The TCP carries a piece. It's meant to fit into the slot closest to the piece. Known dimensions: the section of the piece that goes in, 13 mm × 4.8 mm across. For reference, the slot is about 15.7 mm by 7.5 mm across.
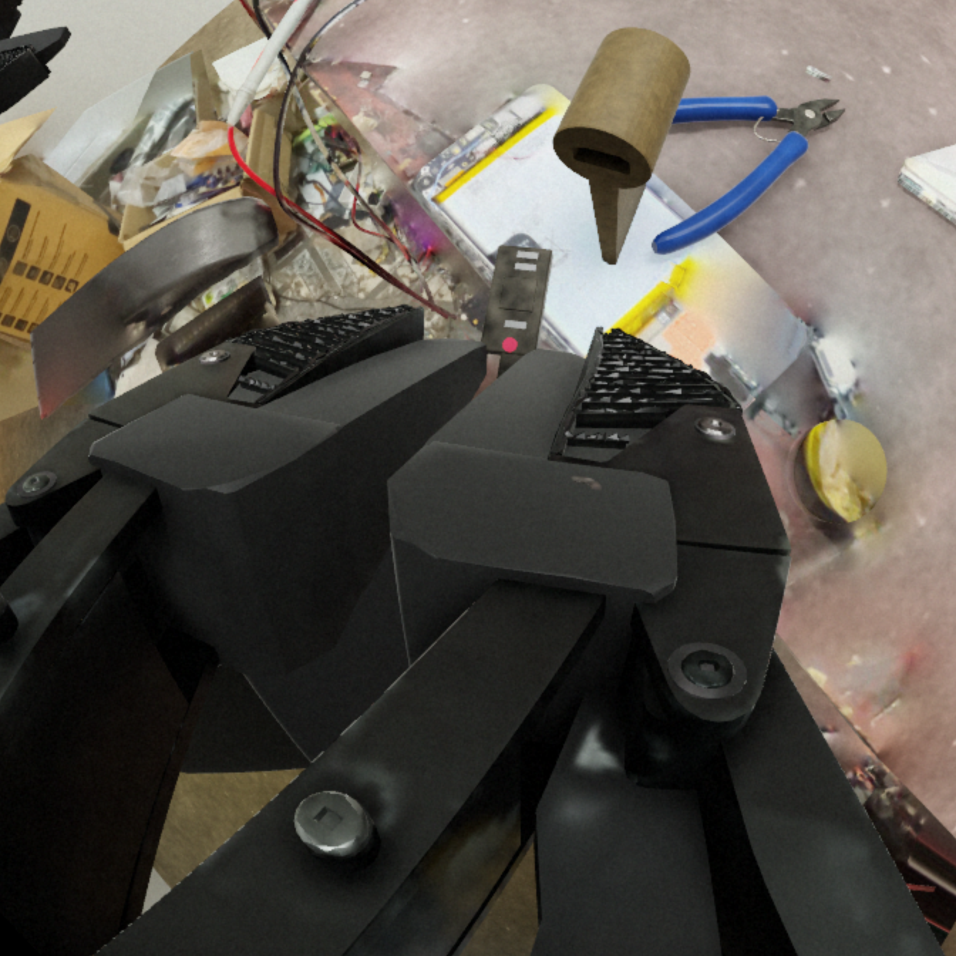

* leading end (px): (526, 249)
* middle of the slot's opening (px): (600, 159)
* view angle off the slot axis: 60 degrees
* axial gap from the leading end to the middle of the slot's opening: 31.0 mm
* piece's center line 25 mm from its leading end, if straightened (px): (486, 345)
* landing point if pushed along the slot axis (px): (572, 146)
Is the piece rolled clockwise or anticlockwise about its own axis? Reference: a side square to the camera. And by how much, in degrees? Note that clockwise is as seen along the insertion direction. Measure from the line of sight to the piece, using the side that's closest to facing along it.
anticlockwise, 12 degrees
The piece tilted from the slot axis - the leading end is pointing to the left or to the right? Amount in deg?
left, 12 degrees
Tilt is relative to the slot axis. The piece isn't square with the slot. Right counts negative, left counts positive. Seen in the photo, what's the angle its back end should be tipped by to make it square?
12°
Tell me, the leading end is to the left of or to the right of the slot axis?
left
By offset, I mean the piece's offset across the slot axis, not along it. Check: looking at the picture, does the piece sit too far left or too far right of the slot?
Too far left
